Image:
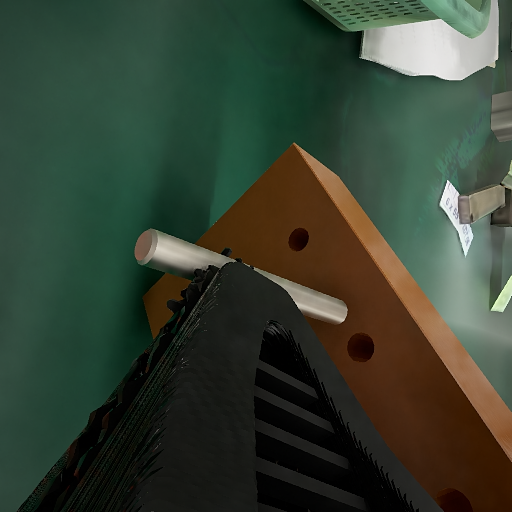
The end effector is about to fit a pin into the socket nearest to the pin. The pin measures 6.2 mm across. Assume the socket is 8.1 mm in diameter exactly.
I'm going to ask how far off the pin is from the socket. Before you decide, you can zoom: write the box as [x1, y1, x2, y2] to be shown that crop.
[260, 230, 420, 390]
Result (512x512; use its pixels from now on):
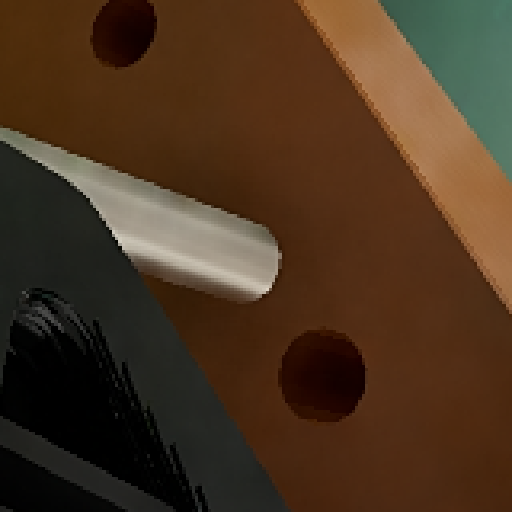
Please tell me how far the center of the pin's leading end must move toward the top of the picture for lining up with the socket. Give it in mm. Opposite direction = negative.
-7.0
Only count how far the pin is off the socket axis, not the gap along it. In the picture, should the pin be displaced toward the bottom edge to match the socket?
Yes
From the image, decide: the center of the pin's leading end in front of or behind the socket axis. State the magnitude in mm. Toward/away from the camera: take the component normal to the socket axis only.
0.5 mm in front
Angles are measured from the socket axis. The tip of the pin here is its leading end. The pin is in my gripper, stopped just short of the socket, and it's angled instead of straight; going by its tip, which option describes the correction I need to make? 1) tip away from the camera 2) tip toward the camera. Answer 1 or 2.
1
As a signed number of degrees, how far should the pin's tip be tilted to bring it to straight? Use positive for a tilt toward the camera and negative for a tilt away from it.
-3.9°
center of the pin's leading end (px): x=249, y=264
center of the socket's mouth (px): x=321, y=375
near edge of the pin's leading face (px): x=283, y=272
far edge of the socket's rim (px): x=280, y=363
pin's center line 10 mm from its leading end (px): x=170, y=236
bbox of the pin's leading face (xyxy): [215, 224, 284, 304]
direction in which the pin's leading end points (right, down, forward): [0.69, 0.28, 0.67]
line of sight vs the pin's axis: 35.6°
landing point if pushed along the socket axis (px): x=346, y=296
